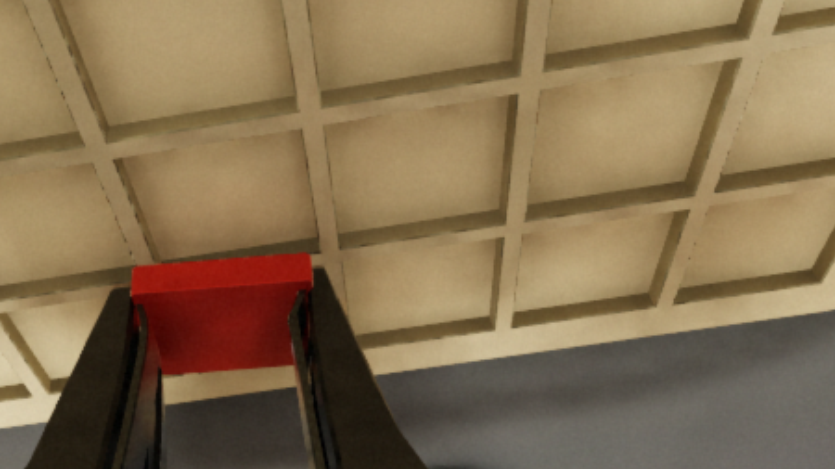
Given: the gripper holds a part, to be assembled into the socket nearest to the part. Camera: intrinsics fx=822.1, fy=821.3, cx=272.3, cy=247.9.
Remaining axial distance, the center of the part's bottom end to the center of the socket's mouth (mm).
10 mm

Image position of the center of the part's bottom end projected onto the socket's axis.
[227, 260]

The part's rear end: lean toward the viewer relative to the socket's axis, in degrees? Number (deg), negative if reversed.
-6

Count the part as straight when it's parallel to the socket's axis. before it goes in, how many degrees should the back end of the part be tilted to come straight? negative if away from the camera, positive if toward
+6°

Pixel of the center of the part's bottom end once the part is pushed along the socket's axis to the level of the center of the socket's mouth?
[227, 253]

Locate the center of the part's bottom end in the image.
[230, 304]

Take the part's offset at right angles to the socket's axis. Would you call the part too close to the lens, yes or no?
No

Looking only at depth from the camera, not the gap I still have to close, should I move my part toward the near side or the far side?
Toward the near side.

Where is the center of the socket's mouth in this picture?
[224, 209]

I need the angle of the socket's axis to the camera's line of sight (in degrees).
46

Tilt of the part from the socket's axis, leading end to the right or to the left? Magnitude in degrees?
1 degree right

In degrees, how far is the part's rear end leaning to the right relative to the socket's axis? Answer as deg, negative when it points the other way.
-1

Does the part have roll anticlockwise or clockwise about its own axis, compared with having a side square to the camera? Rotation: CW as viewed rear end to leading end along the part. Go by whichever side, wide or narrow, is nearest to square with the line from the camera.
anticlockwise

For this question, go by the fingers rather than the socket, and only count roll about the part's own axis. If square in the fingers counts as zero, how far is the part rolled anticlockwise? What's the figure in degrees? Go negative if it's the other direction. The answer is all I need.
1

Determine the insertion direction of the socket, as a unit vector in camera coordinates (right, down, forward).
[-0.07, -0.75, 0.66]

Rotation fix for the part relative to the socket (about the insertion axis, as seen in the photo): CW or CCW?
CCW

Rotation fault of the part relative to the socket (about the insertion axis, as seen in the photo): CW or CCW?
CW
